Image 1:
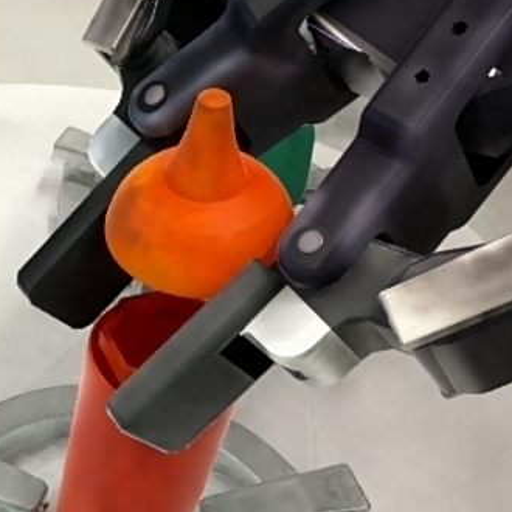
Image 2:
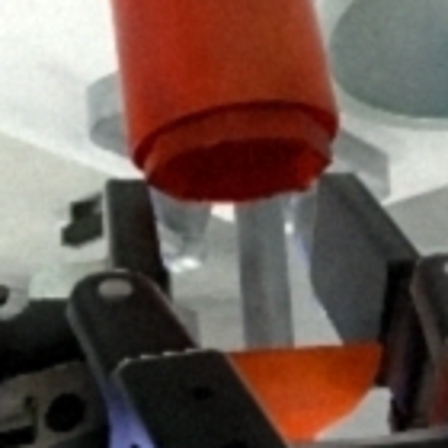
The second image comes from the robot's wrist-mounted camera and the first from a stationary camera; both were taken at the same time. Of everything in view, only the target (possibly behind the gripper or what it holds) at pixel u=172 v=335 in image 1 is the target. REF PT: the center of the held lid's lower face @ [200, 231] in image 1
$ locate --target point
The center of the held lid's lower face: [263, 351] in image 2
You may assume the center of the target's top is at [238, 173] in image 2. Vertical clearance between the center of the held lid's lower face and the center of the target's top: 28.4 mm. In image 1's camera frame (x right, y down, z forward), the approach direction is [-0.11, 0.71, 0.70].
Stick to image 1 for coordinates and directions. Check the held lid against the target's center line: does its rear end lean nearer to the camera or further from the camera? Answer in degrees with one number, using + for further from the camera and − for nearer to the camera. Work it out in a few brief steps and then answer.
If it were straight, the held lid would be seen about 54° from end-on
It's seen about 49° from end-on
Its rear end leans 54 - 49 = 5° nearer to the camera, so its leading end points further from the camera
=> -5

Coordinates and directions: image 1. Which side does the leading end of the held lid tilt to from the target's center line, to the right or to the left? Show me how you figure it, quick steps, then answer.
Leading end at [200, 231]
20 mm back along its center line: [206, 140]
If it were straight, that would be at [221, 136]
The difference has a component of 13.6 px to the left
At about 5.95 px/mm, that's 13.6 / 5.95 = 2.3 mm
Its rear end leans asin(2.3 / 20) = 7° that way, so its leading end points to the right
=> right

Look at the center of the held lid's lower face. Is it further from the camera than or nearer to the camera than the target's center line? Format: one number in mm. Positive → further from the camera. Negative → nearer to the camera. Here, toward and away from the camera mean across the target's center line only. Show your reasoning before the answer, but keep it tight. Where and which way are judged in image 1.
Image 1: leading end at [200, 231], target at [172, 335]
Image 2: leading end at [263, 351], target at [238, 173]
Let g be the gap along the axis, d the offset away from image 1's camera, and s the offset to the right in image 1
s ≈ 1.0 mm
In image 1 it looks 19.9 mm out along the axis: 0.74 g + 0.68 d = 19.9
In image 2 it looks 26.6 mm out along the axis: 0.93 g - 0.3 d - 0.22 s = 26.6
Solving: g = 28.3 mm, d = -1.6 mm
=> -1.6
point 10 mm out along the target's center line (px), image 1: [180, 299]
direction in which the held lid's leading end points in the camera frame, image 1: [0.02, 0.66, 0.75]
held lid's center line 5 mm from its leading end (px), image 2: [263, 384]
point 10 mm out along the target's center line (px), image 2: [243, 233]
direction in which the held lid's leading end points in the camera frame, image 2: [0.01, -0.95, 0.32]
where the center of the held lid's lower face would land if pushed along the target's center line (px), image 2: [249, 173]
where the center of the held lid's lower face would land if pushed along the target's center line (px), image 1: [176, 341]

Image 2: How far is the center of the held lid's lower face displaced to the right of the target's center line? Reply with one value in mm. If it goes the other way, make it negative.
1.7

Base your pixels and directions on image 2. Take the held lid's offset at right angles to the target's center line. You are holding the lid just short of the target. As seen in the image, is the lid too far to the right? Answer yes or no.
Yes
